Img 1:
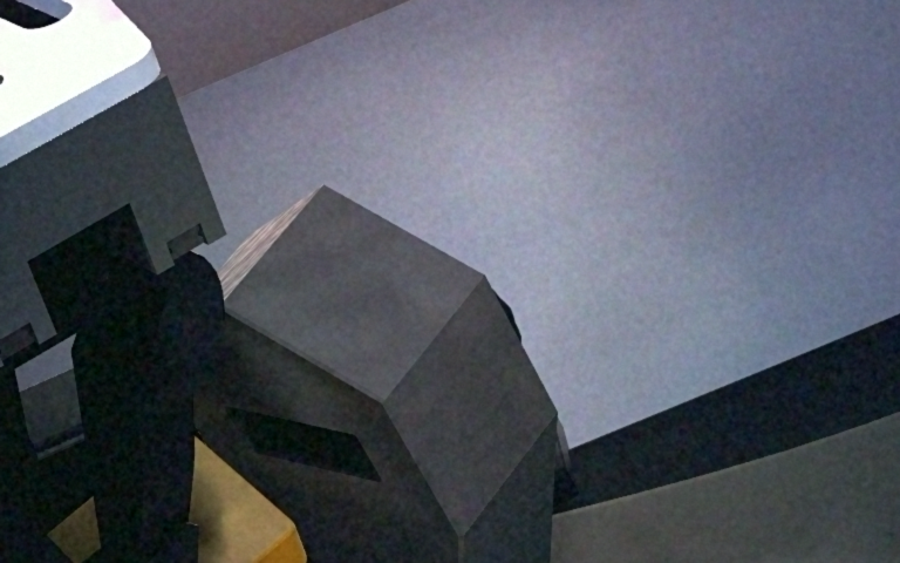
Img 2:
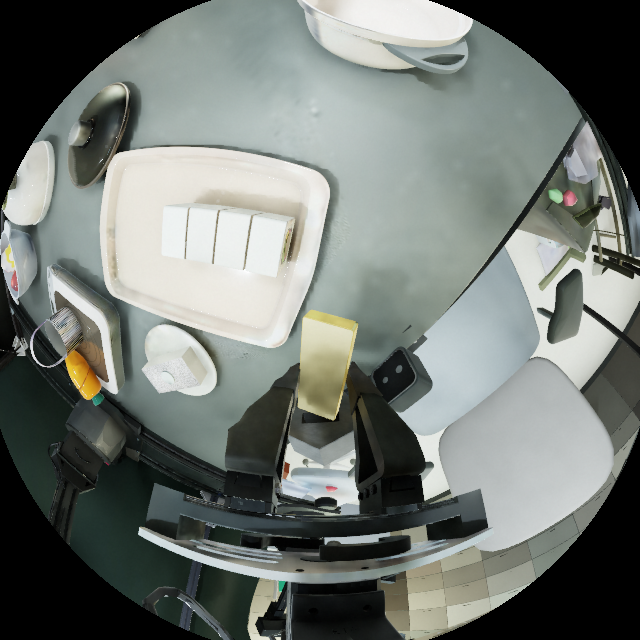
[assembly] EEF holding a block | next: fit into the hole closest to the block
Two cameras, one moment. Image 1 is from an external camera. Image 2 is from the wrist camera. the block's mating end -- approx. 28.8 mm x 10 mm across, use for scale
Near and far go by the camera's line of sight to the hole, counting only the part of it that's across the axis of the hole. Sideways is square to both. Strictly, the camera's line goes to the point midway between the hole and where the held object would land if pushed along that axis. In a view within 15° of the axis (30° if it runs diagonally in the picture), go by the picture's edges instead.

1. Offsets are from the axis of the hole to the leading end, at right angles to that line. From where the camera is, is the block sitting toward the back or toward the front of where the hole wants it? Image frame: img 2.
front

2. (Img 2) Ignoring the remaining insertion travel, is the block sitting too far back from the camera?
No.

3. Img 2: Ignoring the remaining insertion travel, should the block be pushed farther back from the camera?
Yes.

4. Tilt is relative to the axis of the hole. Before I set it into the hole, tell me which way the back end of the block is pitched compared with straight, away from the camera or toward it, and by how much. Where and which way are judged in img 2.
Toward the camera by 5°

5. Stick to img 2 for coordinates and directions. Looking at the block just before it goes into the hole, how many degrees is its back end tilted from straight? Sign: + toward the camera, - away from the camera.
+5°

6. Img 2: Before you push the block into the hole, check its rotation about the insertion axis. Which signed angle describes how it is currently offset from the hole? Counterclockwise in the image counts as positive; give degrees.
-19°

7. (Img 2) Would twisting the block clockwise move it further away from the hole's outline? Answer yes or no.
Yes

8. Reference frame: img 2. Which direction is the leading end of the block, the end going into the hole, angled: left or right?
left

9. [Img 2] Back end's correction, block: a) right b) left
b

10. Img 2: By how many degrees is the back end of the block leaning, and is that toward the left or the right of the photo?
14°, toward the right.
